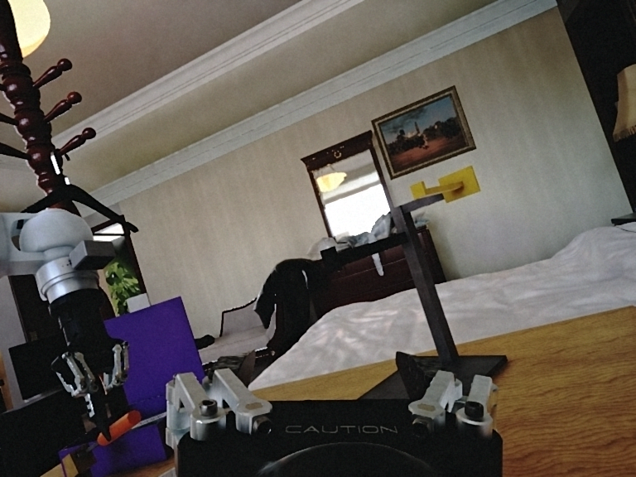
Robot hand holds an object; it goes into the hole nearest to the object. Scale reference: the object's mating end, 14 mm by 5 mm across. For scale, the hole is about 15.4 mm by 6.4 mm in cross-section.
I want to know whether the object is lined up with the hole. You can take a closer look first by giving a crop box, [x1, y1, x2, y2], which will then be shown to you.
[30, 377, 130, 477]
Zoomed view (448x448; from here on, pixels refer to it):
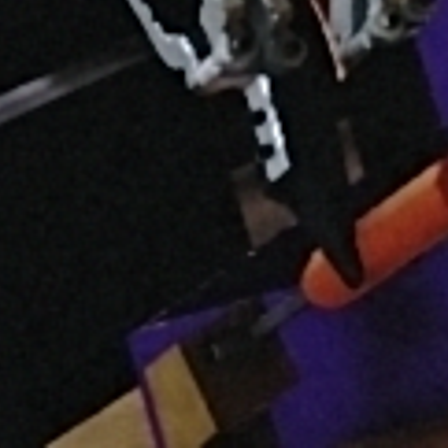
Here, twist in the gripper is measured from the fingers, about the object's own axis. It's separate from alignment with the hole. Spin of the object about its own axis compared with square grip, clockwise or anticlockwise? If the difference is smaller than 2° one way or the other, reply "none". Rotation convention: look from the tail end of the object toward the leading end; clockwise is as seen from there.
Anticlockwise
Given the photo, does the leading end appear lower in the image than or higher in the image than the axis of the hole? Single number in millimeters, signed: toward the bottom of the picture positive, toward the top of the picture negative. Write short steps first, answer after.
Leading end at (237, 342), hole at (227, 339)
Gap along the axis ≈ 5.4 mm
Pushed straight in, it lands at (229, 348)
Its miss has a component of 8.6 px toward the bottom of the picture
Scale that way ≈ 3.77 px/mm
Offset = 8.6 / 3.77 = 2.3 mm
Final answer: 2.3
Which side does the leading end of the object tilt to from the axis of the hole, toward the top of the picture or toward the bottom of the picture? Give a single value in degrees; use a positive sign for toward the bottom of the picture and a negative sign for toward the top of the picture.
-1
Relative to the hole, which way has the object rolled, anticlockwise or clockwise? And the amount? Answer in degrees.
Clockwise, 3°
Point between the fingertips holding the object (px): (387, 276)
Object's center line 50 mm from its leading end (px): (317, 284)
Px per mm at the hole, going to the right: 3.4
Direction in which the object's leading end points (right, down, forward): [-0.72, 0.56, 0.41]
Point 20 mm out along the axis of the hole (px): (256, 314)
